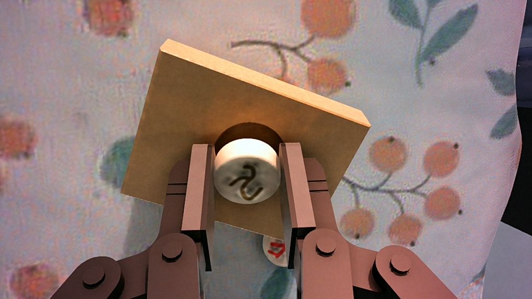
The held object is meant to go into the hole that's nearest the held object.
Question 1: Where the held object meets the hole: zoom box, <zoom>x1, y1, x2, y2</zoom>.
<zoom>180, 90, 330, 240</zoom>
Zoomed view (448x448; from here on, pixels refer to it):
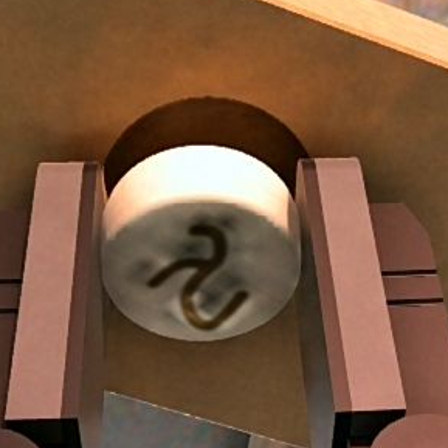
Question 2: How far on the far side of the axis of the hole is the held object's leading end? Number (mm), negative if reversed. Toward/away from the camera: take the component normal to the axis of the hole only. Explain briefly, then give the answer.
Leading end at (200, 218), hole at (208, 196)
Gap along the axis ≈ 2.8 mm
Pushed straight in, it lands at (200, 207)
Its miss has a component of 10.8 px further from the camera
Scale that way ≈ 7.08 px/mm
Offset = 10.8 / 7.08 = 1.5 mm
=> 1.5
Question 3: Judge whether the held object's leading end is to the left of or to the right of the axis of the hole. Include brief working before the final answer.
Leading end at (200, 218), hole at (208, 196)
Gap along the axis ≈ 2.8 mm
Pushed straight in, it lands at (200, 207)
Its miss has a component of 7.4 px to the left
Scale that way ≈ 8.07 px/mm
Offset = 7.4 / 8.07 = 0.9 mm
=> Left
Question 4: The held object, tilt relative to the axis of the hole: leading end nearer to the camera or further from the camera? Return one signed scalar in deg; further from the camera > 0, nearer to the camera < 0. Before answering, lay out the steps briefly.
If it were straight, the held object would be seen about 29° from end-on
It's seen about 40° from end-on
Its rear end leans 40 - 29 = 11° further from the camera, so its leading end points nearer to the camera
=> -11
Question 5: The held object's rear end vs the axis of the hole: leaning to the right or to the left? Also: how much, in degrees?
1 deg right
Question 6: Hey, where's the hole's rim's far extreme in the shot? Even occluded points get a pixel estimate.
(206, 288)
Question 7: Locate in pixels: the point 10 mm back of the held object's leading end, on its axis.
(201, 273)
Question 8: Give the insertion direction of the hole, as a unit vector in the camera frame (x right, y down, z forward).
[-0.03, -0.46, 0.89]
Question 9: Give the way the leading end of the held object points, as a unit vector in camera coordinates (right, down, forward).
[-0.05, -0.61, 0.79]
